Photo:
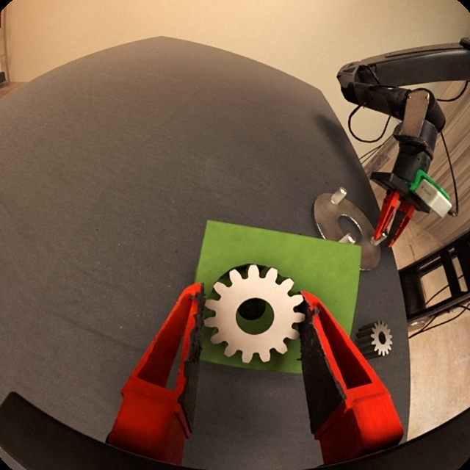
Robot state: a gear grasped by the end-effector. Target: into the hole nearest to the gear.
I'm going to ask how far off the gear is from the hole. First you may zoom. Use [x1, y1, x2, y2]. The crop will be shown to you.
[150, 220, 300, 370]
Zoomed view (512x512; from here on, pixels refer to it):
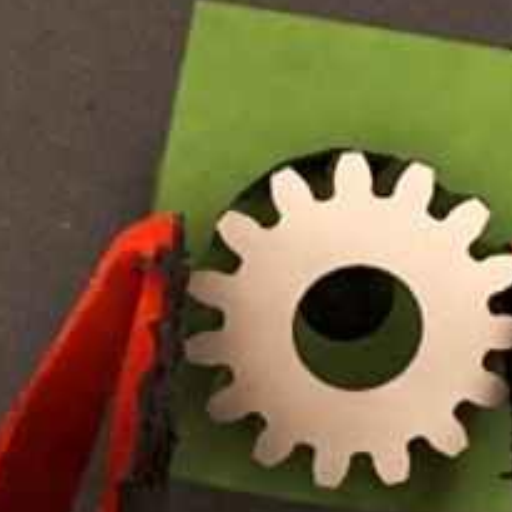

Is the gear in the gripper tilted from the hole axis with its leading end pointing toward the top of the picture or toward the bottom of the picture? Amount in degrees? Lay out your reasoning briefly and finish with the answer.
Leading end at [345, 293]
20 mm back along its center line: [354, 319]
If it were straight, that would be at [352, 310]
The difference has a component of 8.8 px toward the bottom of the picture
At about 7.81 px/mm, that's 8.8 / 7.81 = 1.1 mm
Its rear end leans asin(1.1 / 20) = 3° that way, so its leading end points toward the top of the picture
Answer: Up, 3°

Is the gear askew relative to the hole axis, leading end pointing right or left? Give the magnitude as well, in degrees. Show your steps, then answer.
Leading end at [345, 293]
20 mm back along its center line: [354, 319]
If it were straight, that would be at [352, 310]
The difference has a component of 2.3 px right
At about 7.99 px/mm, that's 2.3 / 7.99 = 0.3 mm
Its rear end leans asin(0.3 / 20) = 1° that way, so its leading end points left
Answer: Left, 1°

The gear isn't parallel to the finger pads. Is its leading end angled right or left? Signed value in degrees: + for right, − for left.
0
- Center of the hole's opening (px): [344, 289]
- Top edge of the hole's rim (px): [343, 147]
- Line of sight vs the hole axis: 7°
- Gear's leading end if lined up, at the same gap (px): [344, 291]
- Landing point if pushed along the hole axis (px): [344, 291]
